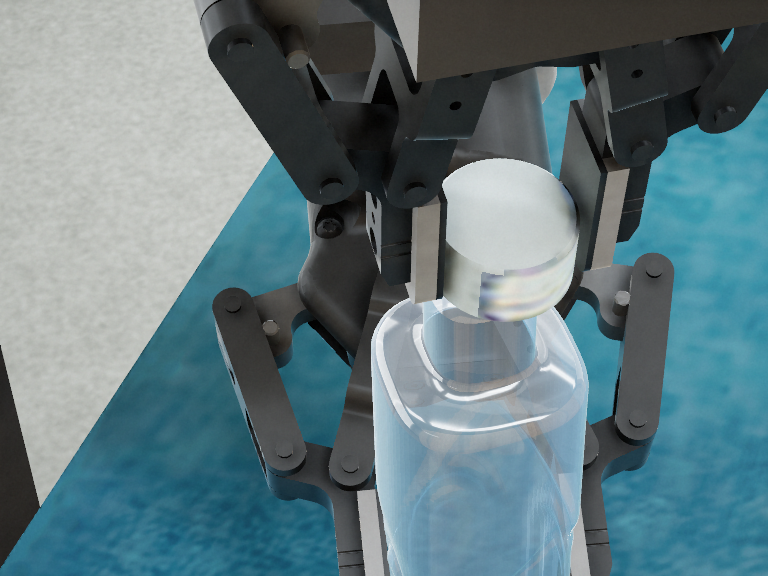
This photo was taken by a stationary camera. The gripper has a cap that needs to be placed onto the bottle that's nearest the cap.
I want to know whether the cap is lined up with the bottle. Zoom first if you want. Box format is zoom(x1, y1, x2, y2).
zoom(360, 120, 660, 420)
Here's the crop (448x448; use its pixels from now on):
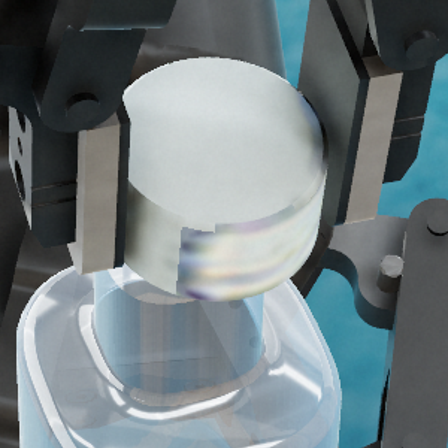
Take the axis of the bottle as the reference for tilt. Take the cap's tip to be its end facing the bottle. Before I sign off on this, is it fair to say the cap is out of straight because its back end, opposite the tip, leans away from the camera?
No
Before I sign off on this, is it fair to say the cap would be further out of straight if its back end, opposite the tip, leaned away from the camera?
No
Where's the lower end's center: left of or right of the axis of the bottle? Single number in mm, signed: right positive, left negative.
5
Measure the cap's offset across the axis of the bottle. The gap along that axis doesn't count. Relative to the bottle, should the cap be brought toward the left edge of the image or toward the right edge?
It should be brought toward the left edge.
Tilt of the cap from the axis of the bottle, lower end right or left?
left
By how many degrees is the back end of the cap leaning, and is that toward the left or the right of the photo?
2°, toward the right.
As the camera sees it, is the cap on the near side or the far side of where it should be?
the far side
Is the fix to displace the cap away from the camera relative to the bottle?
No
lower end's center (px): (210, 212)
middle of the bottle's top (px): (179, 238)
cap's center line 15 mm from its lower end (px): (215, 151)
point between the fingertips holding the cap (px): (211, 178)
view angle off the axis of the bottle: 44°
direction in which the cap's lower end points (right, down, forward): [-0.01, 0.61, 0.79]
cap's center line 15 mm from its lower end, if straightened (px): (211, 143)
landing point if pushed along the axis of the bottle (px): (209, 223)
